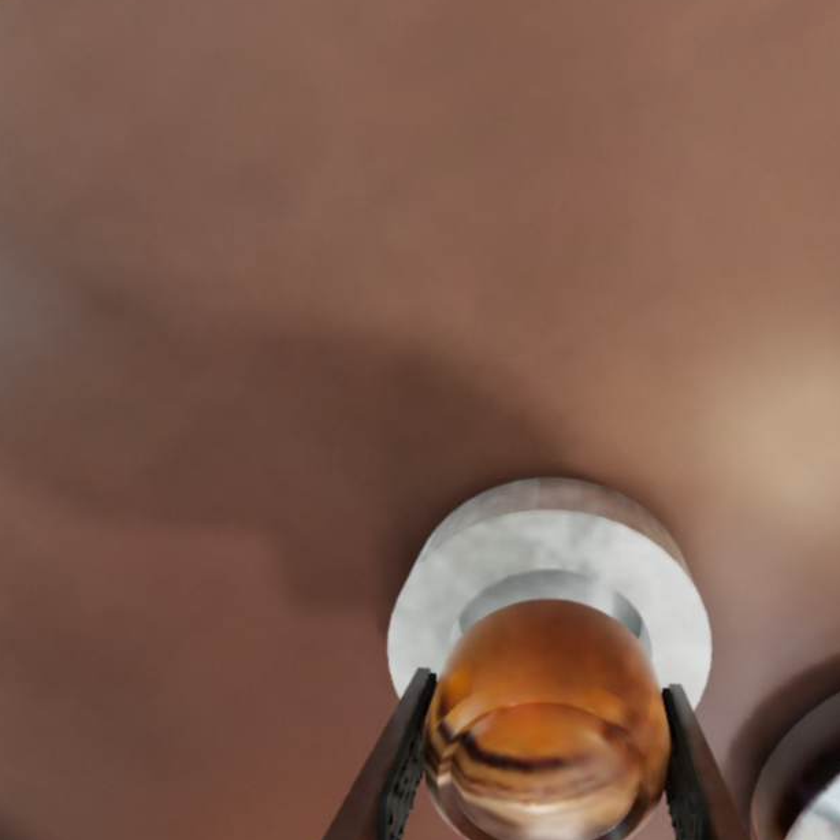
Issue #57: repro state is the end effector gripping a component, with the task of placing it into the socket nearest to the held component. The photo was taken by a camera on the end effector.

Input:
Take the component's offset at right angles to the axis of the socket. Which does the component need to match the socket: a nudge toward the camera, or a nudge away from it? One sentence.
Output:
It needs a nudge away from the camera.
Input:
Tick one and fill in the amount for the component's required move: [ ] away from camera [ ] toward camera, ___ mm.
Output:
Away from camera, 6.3 mm
